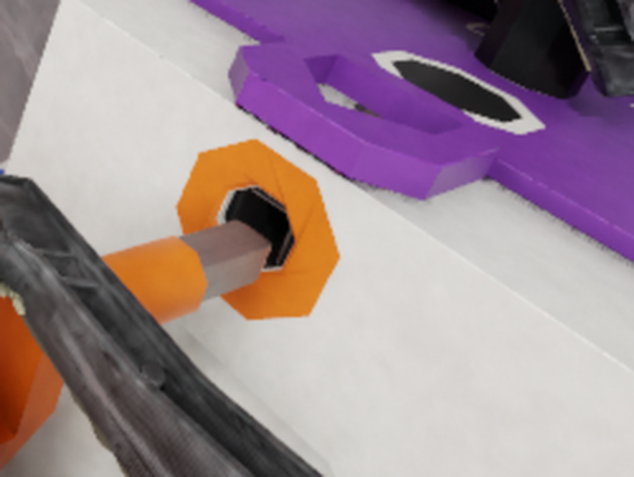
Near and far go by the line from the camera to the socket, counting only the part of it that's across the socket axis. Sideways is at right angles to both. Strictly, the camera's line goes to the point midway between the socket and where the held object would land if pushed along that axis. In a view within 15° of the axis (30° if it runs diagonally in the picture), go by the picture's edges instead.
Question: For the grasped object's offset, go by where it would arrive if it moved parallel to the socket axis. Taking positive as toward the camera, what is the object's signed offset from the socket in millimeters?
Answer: +2.6 mm
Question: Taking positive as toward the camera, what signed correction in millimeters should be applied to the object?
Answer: -2.6 mm
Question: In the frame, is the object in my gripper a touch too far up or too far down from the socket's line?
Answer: down
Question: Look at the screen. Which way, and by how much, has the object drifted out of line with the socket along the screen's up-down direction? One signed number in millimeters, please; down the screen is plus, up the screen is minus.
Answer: +3.0 mm
